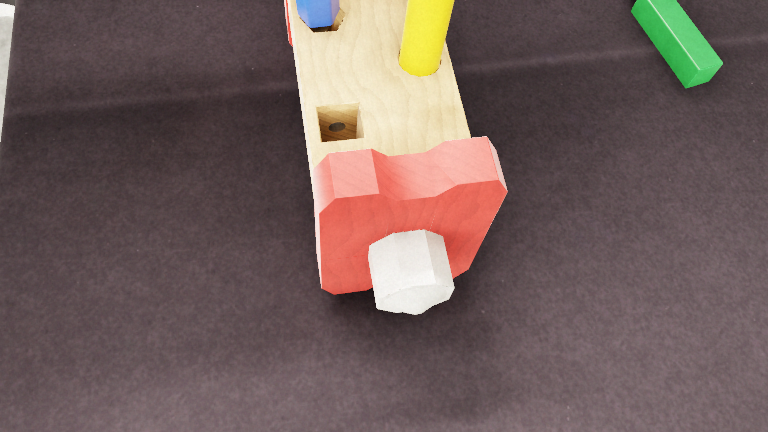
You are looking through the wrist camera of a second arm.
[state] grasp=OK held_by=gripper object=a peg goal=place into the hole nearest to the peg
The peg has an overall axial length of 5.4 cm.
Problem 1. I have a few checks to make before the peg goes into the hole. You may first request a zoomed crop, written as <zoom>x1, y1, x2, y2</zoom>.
<zoom>280, 0, 380, 100</zoom>
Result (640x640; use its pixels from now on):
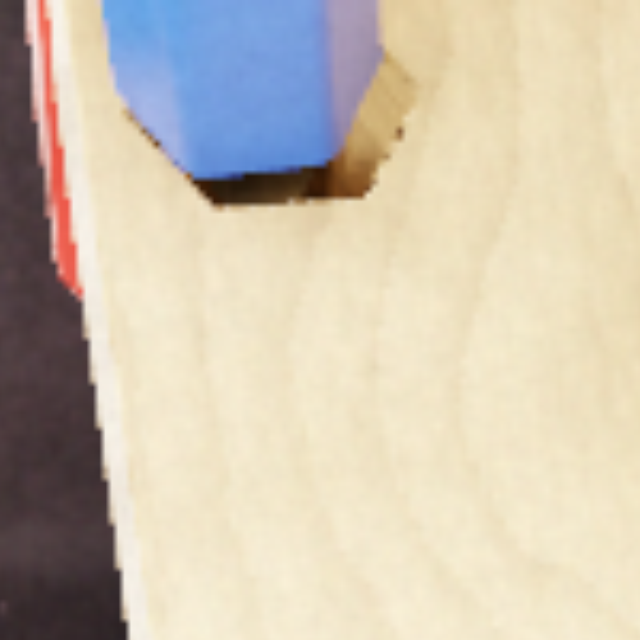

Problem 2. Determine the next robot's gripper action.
Tilt the peg's top 2° to the right and 11° further from the camera, pivoting on its lower end. Shift the peg 1 mm to the right. Then slide it straight in.
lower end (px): (247, 71)
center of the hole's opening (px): (271, 103)
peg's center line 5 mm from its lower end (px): (243, 24)
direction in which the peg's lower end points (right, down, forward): [-0.04, 0.26, 0.96]
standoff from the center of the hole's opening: 2 mm
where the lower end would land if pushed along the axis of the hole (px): (248, 97)
